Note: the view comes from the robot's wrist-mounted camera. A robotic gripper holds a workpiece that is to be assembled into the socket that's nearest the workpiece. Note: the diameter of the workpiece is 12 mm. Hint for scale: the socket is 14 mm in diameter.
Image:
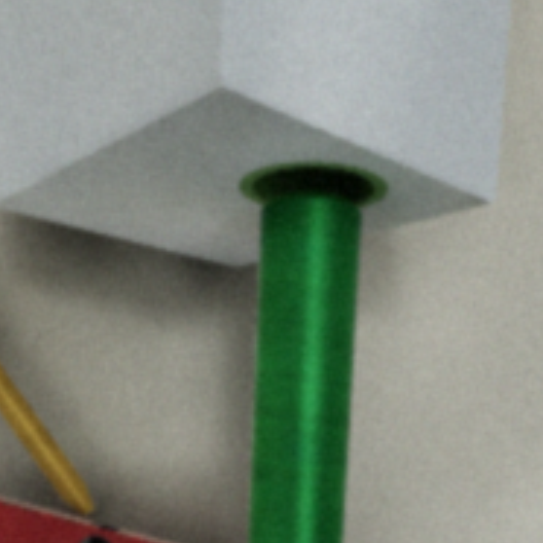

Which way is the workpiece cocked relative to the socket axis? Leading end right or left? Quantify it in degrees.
right, 0.4°
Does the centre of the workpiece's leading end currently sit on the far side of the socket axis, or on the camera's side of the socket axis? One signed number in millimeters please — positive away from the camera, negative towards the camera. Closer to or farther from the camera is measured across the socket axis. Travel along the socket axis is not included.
2.6
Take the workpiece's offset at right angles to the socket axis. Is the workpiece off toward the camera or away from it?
away
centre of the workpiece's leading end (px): (311, 205)
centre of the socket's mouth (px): (313, 189)
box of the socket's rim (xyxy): [252, 167, 374, 209]
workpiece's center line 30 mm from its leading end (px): (298, 463)
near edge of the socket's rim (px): (314, 167)
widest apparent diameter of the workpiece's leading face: 102 px
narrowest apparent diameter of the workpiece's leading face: 34 px
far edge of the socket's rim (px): (312, 209)
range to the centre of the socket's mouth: 10.4 cm
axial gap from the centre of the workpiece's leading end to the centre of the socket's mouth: 1.0 mm
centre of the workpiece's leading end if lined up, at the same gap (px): (312, 198)
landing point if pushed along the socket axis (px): (312, 197)
